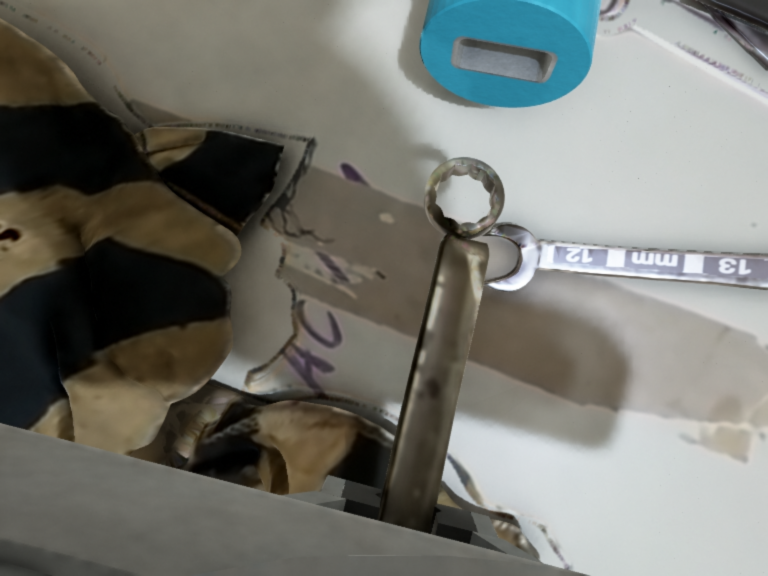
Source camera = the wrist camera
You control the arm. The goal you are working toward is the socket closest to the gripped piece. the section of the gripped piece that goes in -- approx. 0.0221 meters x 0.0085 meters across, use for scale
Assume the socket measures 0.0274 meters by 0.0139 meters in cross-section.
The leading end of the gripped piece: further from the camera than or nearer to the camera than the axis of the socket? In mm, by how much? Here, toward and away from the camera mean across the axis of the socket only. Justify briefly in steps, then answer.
Leading end at (470, 161), socket at (502, 60)
Gap along the axis ≈ 34.6 mm
Pushed straight in, it lands at (492, 54)
Its miss has a component of 4.3 px nearer to the camera
Scale that way ≈ 2.17 px/mm
Offset = 4.3 / 2.17 = 2.0 mm
=> 2.0 mm nearer

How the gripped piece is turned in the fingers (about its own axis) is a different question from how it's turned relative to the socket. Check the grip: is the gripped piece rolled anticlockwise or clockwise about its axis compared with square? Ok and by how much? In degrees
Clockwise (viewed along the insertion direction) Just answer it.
1° anticlockwise

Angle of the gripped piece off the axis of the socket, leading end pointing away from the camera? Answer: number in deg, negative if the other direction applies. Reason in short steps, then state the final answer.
If it were straight, the gripped piece would be seen about 63° from end-on
It's seen about 68° from end-on
Its rear end leans 68 - 63 = 5° further from the camera, so its leading end points nearer to the camera
=> -5

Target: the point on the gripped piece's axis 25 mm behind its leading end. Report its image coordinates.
(453, 246)

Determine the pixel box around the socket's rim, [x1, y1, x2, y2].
[454, 37, 554, 82]

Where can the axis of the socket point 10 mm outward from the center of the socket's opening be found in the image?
(496, 90)
